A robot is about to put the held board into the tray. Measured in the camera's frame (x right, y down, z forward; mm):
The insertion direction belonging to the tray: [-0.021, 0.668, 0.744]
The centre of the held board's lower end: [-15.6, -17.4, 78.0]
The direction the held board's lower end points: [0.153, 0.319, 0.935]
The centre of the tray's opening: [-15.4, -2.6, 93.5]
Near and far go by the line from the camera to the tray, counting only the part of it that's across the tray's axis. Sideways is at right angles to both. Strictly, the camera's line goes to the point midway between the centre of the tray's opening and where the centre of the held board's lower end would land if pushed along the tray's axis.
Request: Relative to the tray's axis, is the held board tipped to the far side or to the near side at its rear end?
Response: near side
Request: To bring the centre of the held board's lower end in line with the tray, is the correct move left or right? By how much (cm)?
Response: right, 0.05 cm
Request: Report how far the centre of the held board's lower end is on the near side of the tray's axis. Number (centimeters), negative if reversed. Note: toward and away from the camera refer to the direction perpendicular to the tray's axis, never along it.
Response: -0.08
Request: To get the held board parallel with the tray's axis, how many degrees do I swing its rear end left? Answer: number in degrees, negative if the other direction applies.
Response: -14.6
